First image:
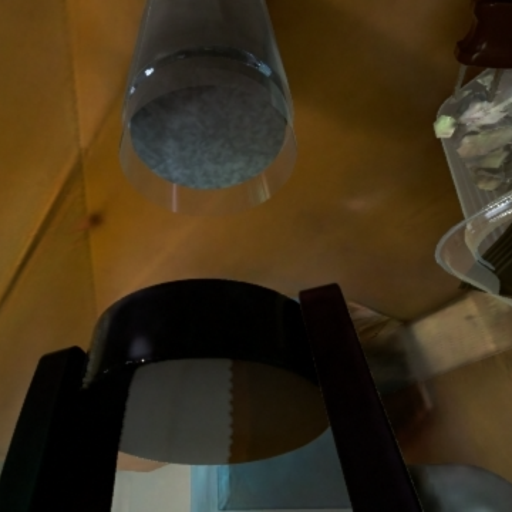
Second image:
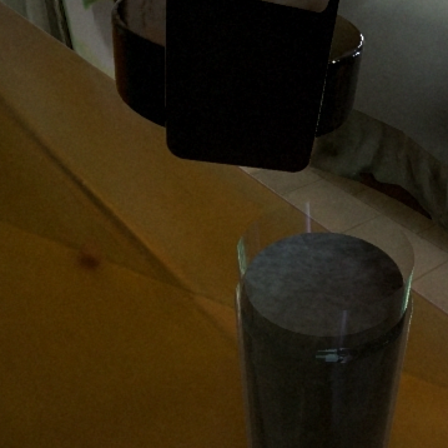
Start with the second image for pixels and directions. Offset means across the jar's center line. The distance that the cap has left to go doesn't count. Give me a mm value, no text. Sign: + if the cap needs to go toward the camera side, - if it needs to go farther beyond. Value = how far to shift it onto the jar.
7
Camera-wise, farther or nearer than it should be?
Farther
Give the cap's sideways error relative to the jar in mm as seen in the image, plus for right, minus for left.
-17 mm
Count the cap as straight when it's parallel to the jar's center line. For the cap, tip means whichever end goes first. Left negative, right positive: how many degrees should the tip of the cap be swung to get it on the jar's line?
7°
